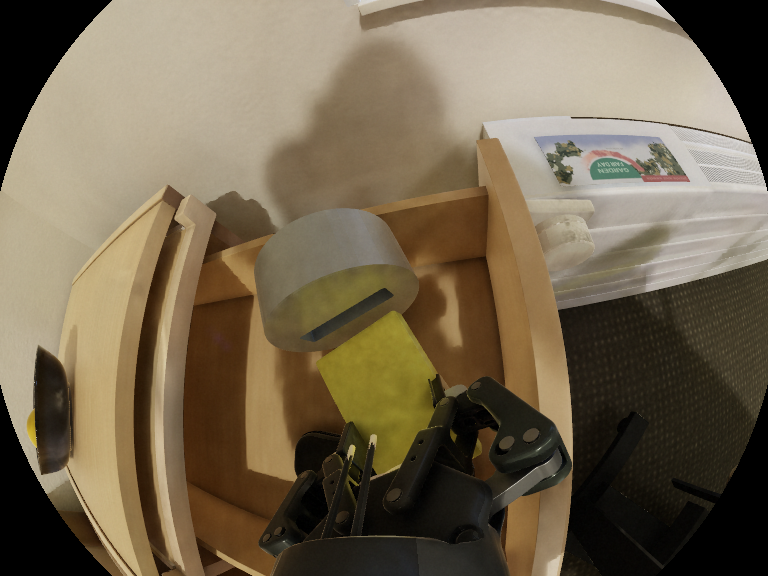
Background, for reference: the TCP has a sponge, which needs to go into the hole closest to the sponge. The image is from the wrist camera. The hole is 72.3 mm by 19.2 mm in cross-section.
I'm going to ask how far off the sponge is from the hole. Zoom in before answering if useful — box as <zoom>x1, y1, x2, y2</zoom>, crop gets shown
<zoom>290, 250, 520, 480</zoom>
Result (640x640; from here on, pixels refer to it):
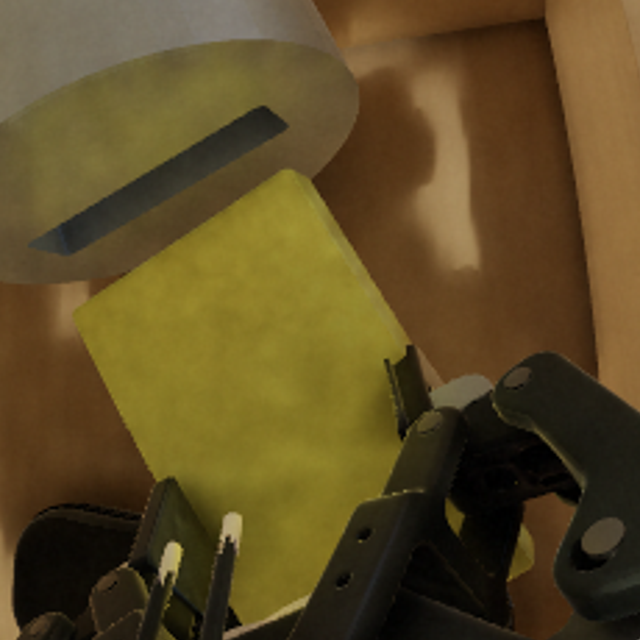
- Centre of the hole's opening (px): [154, 188]
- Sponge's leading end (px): [184, 244]
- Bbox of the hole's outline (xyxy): [23, 102, 291, 257]
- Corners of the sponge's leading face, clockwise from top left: [67, 311], [286, 163], [306, 173], [101, 309]
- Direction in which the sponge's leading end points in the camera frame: [-0.50, -0.79, 0.35]
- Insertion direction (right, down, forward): [-0.38, -0.81, 0.45]
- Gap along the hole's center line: 11.5 mm
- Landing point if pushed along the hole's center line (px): [170, 206]

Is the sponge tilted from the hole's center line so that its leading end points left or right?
Left

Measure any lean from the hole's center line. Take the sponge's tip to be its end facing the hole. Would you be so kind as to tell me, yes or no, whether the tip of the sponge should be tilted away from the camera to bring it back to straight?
Yes

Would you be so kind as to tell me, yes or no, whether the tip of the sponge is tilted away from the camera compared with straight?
No

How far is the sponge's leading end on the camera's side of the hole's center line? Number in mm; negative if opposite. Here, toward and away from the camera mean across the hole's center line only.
-14.2

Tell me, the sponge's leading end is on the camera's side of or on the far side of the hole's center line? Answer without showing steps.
Far side
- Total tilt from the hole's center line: 9°
